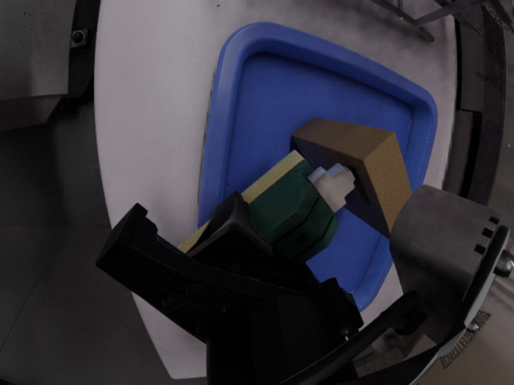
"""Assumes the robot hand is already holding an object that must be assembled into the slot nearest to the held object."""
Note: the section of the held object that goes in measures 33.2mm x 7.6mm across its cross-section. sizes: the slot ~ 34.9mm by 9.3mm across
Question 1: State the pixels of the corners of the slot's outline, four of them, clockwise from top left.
(346,164), (355,168), (371,206), (363,201)

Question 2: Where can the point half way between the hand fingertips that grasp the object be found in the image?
(255,217)

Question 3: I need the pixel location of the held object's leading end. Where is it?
(350,172)

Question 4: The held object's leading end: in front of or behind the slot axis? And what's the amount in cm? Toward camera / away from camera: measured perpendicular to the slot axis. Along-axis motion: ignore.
in front, 1.05 cm

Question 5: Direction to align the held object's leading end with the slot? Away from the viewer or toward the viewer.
away

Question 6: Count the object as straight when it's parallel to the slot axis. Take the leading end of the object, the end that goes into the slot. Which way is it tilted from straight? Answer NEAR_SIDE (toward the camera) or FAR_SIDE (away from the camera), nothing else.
NEAR_SIDE

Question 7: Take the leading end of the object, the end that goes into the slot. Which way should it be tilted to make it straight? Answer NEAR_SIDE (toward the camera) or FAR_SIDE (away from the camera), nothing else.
FAR_SIDE

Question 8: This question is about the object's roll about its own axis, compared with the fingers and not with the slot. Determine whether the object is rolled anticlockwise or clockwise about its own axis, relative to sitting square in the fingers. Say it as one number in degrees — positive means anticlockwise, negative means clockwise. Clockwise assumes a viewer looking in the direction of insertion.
-5

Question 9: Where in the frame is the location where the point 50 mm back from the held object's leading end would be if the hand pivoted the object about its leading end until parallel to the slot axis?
(289,223)

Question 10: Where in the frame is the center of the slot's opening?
(359,185)

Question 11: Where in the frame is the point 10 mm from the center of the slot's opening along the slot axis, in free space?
(349,195)

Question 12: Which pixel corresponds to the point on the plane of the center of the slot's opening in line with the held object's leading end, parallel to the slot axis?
(353,169)
